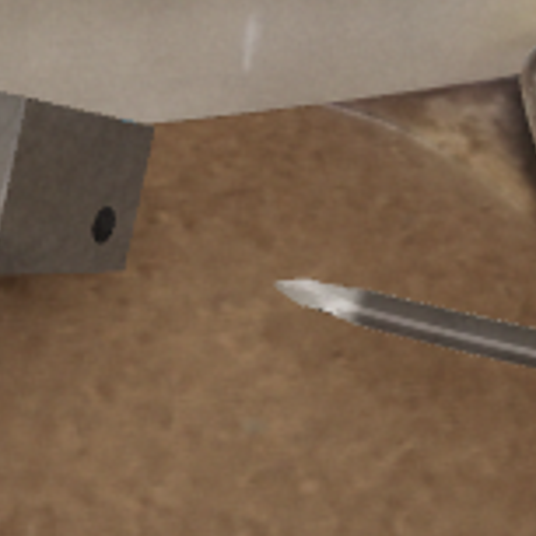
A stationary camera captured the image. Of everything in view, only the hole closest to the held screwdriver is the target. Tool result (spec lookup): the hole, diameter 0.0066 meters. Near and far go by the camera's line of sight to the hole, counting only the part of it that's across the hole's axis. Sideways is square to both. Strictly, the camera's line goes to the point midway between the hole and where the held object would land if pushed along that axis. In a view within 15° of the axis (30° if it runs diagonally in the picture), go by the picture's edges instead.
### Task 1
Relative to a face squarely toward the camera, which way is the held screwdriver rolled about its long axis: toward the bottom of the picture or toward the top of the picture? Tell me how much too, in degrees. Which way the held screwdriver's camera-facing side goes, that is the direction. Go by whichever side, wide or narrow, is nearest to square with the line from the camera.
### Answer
Unclear from this view: somewhere between 6° up and 40° down. A closer look or another angle would help.

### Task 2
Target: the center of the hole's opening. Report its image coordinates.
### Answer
[104, 225]

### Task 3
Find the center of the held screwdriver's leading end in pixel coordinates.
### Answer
[276, 284]

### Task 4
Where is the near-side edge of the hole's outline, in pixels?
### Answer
[93, 222]

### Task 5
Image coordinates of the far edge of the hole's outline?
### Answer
[114, 228]

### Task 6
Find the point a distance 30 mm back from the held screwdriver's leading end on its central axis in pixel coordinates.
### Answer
[466, 333]

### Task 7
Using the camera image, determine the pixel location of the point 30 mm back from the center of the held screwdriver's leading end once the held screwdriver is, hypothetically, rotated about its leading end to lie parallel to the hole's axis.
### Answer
[467, 328]

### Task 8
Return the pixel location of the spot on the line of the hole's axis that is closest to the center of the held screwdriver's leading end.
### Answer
[278, 271]

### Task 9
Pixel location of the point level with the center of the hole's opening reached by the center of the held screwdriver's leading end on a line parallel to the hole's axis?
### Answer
[103, 236]
